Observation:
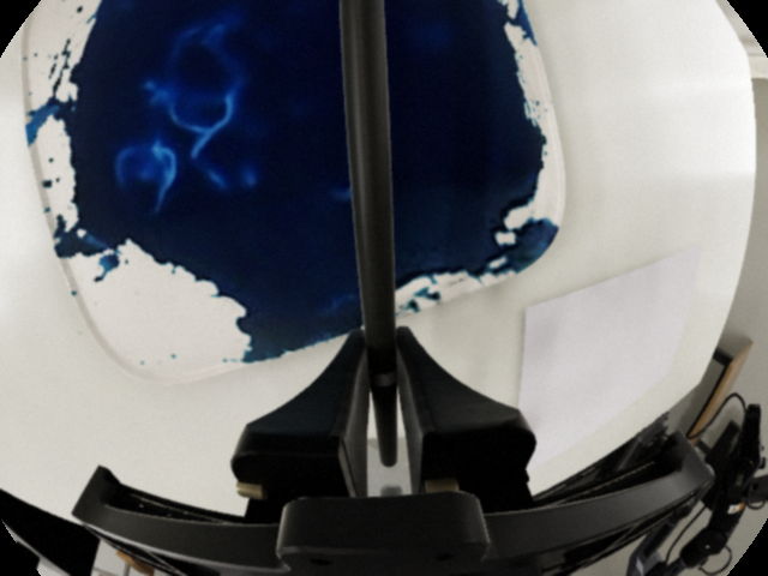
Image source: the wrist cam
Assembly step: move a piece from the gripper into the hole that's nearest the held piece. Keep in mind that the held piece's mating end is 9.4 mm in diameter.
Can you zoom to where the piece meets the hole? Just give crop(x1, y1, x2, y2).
crop(310, 410, 450, 550)
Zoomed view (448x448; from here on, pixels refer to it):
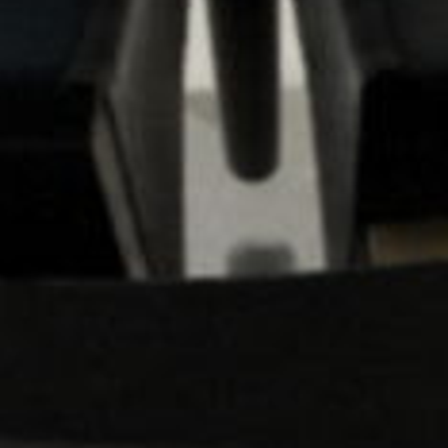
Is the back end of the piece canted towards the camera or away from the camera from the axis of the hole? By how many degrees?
towards, 1°
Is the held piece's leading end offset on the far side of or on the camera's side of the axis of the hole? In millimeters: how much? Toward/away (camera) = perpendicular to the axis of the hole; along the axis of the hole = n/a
camera's side, 3 mm
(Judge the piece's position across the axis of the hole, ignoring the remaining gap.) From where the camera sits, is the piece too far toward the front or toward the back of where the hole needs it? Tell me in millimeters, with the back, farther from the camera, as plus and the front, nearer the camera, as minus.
-3 mm
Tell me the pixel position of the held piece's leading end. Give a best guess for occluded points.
(254, 172)
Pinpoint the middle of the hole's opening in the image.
(260, 264)
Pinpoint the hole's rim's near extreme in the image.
(262, 294)
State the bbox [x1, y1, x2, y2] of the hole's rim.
[224, 235, 297, 294]
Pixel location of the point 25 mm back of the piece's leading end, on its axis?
(246, 68)
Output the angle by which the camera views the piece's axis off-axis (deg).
34°
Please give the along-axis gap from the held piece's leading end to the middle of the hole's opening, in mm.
33 mm
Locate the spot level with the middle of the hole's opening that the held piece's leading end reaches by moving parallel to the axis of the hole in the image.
(258, 276)
